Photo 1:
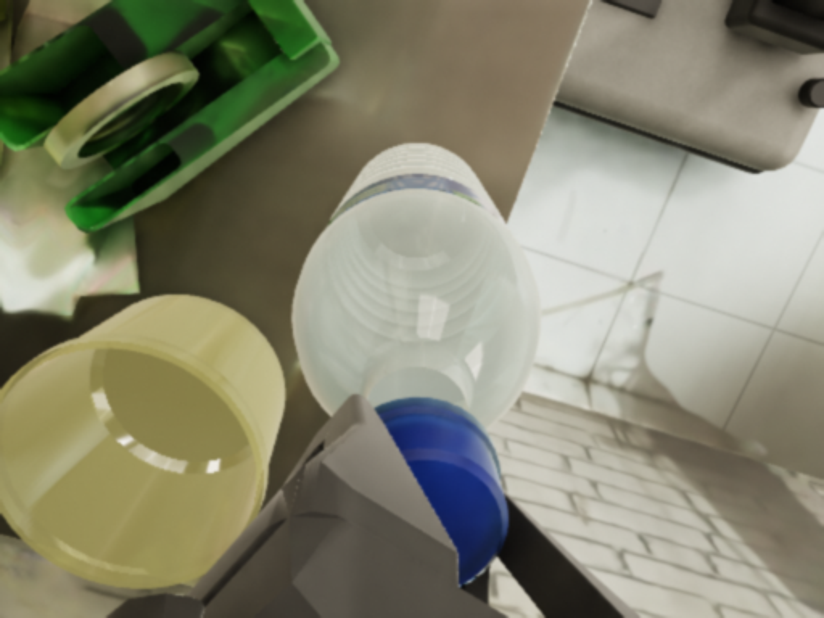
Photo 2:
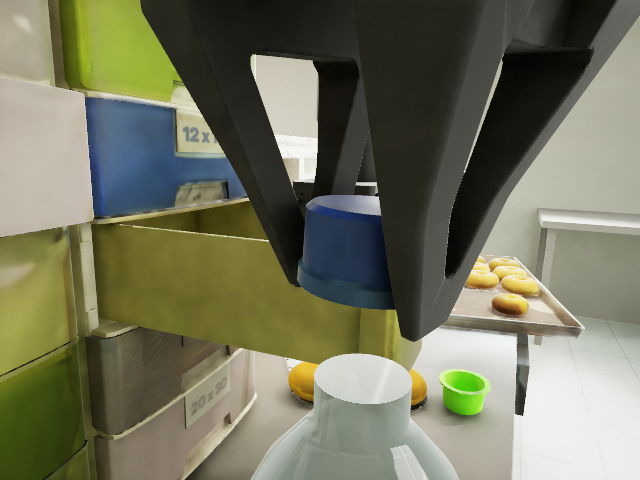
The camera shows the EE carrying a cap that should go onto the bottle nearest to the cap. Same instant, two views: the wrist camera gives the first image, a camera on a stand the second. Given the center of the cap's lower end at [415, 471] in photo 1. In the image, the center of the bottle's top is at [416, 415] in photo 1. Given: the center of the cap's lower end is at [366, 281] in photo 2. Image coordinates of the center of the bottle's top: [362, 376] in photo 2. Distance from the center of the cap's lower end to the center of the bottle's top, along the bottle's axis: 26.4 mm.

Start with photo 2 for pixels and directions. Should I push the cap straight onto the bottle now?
Not yet. Swing the cap's back end 3° left, pivoting on its leading end. Then slide it straight on.
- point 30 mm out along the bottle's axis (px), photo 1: [416, 479]
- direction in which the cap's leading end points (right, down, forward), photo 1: [-0.05, -0.33, 0.94]
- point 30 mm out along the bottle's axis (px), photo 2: [367, 267]
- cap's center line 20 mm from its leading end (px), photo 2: [374, 204]
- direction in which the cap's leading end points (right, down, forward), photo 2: [-0.07, 0.97, 0.24]
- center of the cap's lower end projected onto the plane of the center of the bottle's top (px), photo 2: [362, 376]
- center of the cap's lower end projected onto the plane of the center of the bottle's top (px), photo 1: [416, 415]
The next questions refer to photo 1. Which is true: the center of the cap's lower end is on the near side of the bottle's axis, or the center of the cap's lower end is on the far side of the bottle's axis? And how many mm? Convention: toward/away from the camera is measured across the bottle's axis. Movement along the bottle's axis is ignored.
far side, 0.2 mm
